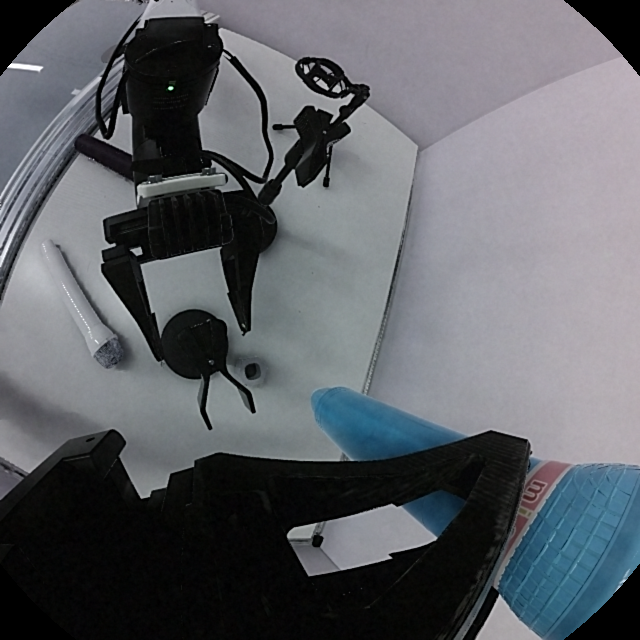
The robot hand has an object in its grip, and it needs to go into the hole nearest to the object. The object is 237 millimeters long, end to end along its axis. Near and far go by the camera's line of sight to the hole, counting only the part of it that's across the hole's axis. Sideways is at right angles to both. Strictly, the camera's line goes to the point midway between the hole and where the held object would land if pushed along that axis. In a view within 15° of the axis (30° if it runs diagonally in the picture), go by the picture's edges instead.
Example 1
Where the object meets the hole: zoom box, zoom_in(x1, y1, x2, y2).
zoom_in(180, 230, 430, 480)
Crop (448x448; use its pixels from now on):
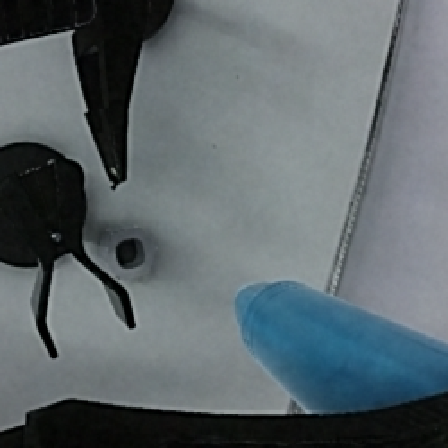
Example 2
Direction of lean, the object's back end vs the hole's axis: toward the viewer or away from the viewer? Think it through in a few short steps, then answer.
Leading end at [251, 302]
50 mm back along its center line: [300, 335]
If it were straight, that would be at [322, 329]
The difference has a component of 17.0 px toward the viewer
At about 2.34 px/mm, that's 17.0 / 2.34 = 7.3 mm
Its back end leans asin(7.3 / 50) = 8° that way, so its leading end points away from the viewer
Answer: Toward
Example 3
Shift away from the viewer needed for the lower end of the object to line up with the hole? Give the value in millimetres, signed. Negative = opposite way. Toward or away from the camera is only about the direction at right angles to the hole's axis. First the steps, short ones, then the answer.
Leading end at [251, 302], hole at [130, 253]
Gap along the axis ≈ 239.2 mm
Pushed straight in, it lands at [119, 245]
Its miss has a component of 14.0 px toward the viewer
Scale that way ≈ 1.11 px/mm
Offset = 14.0 / 1.11 = 12.6 mm
Answer: 12.6
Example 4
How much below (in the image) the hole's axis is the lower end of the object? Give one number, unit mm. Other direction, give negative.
-2.6
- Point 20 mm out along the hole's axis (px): [136, 256]
